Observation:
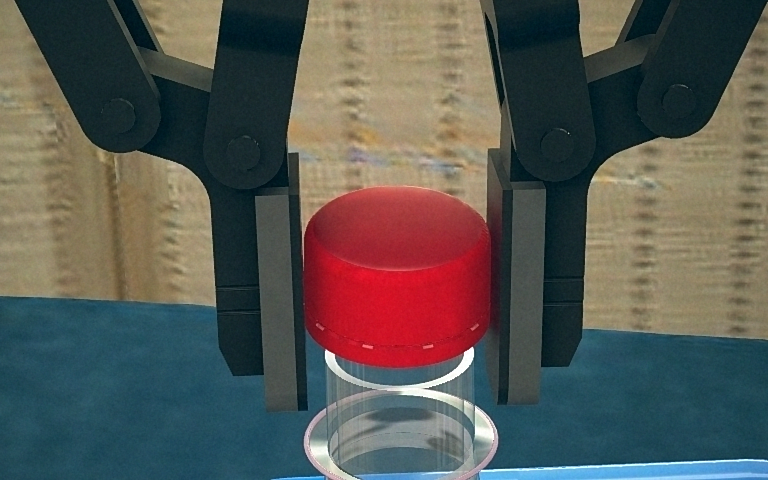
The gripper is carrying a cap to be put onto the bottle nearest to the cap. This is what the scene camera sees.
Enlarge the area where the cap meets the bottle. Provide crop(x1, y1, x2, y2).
crop(250, 120, 580, 450)
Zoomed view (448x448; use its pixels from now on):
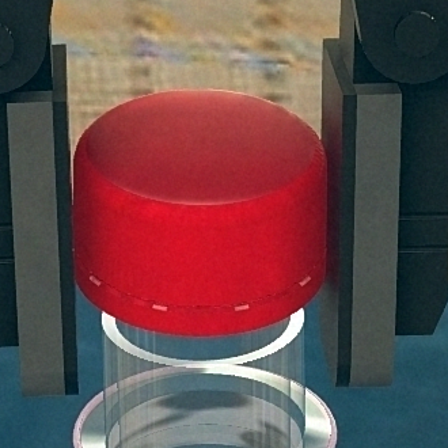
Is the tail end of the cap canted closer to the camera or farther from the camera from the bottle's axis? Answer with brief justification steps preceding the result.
If it were straight, the cap would be seen about 62° from end-on
It's seen about 57° from end-on
Its tail end leans 62 - 57 = 5° closer to the camera, so its lower end points farther from the camera
Final answer: Closer
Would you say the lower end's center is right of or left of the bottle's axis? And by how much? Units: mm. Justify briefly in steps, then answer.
Lower end at (198, 265), bottle at (202, 315)
Gap along the axis ≈ 7.7 mm
Pushed straight on, it lands at (200, 320)
Its miss has a component of 2.8 px left
Scale that way ≈ 8.17 px/mm
Offset = 2.8 / 8.17 = 0.3 mm
Final answer: Left, 0.3 mm
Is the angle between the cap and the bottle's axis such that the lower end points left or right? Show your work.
Lower end at (198, 265)
10 mm back along its center line: (199, 194)
If it were straight, that would be at (197, 191)
The difference has a component of 2.3 px right
At about 8.42 px/mm, that's 2.3 / 8.42 = 0.3 mm
Its tail end leans asin(0.3 / 10) = 2° that way, so its lower end points left
Final answer: Left
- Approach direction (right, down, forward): [0.02, 0.90, 0.44]
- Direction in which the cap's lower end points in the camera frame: [-0.01, 0.86, 0.51]
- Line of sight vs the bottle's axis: 61°
